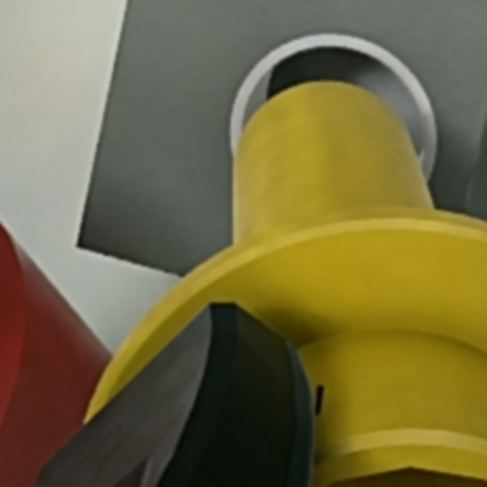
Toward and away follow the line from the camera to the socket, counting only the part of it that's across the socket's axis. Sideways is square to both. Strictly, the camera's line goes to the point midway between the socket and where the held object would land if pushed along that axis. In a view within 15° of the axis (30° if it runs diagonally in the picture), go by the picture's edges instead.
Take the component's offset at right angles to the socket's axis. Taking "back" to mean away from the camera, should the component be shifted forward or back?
forward

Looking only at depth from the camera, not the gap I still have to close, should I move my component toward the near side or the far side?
Toward the near side.

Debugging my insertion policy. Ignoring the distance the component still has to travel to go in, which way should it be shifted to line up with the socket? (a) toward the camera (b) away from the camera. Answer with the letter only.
a

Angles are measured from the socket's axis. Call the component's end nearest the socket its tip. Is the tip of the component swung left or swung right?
It's swung left.

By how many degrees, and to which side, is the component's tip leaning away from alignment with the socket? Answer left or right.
13 degrees, left

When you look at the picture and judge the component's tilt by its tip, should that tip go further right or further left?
The tip should go further right.

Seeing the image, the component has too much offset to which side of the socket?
The right

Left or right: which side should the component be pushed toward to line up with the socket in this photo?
left
